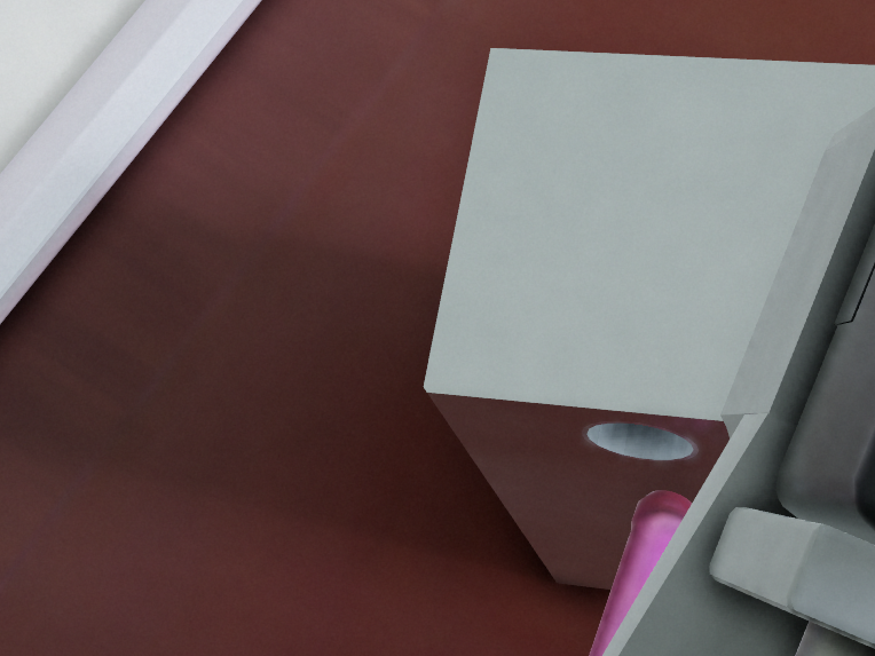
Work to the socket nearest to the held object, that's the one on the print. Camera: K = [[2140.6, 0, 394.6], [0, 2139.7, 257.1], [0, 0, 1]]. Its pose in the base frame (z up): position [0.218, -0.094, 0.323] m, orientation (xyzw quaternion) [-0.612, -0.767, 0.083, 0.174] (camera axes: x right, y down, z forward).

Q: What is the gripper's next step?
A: Tilt the held object's tail end 8 degrees right and 13 degrees away from the camera, pivoting on its leading end. Move the held object 5 mm left and 2 mm towards the camera. Then slide it straight in.
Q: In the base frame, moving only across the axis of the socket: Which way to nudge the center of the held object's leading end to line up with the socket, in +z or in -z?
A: +z
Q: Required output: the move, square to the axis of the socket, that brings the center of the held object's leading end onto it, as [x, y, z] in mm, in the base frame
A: [0.0, -5.2, 0.7]
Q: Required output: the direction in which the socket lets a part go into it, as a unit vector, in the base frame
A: [-1.00, 0.00, 0.00]
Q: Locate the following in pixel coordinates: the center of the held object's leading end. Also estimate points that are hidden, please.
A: (671, 504)
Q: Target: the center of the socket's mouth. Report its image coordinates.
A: (639, 441)
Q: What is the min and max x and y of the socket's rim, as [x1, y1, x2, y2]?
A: [587, 423, 693, 459]
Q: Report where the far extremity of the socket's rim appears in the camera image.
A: (637, 457)
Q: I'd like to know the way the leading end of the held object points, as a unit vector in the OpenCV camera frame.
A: [0.34, -0.76, 0.55]
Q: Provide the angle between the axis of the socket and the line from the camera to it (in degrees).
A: 72 degrees
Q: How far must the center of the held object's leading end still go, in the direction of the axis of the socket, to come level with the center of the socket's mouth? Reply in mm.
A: 7 mm
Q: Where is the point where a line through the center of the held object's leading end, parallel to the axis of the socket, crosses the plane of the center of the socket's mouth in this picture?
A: (678, 453)
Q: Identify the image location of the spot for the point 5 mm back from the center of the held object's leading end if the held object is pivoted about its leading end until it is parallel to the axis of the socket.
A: (665, 543)
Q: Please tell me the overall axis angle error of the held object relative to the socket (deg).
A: 16 degrees
